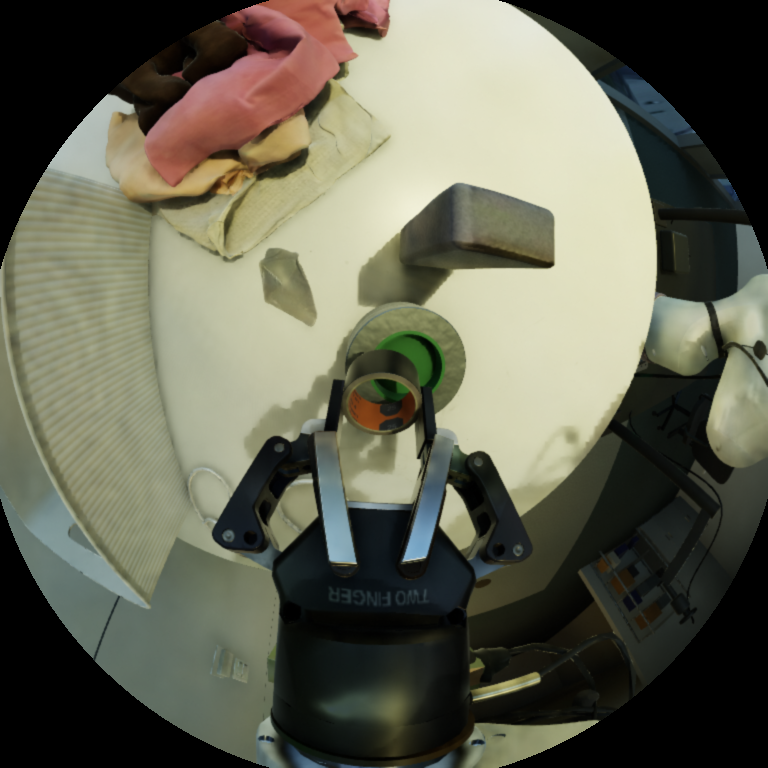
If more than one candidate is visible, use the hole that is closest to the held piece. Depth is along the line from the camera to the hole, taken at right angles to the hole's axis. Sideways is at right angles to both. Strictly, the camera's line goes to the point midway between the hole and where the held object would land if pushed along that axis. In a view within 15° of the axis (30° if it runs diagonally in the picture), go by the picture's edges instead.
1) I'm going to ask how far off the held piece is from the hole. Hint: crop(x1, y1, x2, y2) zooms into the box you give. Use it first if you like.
crop(270, 260, 470, 460)
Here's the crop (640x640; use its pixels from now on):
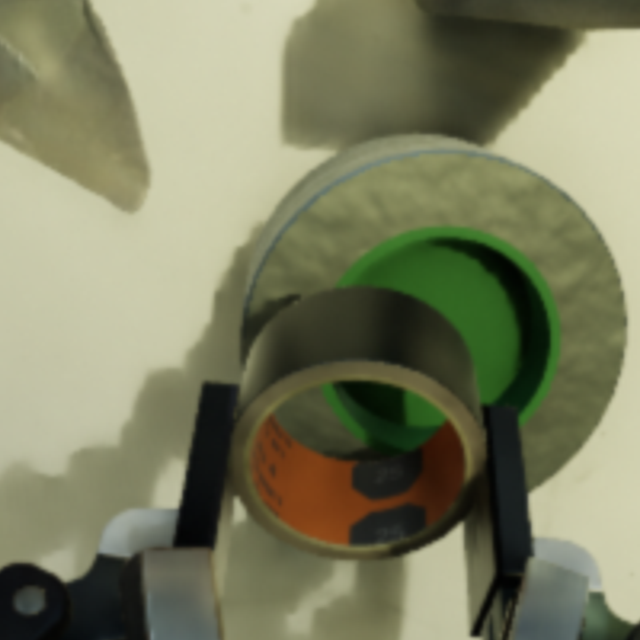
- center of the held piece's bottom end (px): [360, 387]
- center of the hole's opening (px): [441, 349]
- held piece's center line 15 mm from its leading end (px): [359, 433]
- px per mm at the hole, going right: 4.5
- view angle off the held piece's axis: 35°
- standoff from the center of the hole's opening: 21.0 mm
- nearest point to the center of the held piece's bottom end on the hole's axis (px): [459, 383]
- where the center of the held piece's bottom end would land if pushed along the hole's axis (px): [351, 352]
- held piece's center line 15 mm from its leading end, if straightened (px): [368, 417]
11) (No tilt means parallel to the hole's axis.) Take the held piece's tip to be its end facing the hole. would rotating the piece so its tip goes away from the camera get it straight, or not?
yes
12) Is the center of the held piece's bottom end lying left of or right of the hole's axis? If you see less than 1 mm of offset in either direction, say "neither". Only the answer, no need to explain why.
left
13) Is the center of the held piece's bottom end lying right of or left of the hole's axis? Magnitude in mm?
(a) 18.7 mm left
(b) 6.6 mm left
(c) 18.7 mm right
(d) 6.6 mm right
a
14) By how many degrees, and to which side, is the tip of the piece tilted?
11° to the right
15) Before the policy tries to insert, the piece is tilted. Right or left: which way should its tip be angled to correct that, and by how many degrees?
Left, 11 degrees
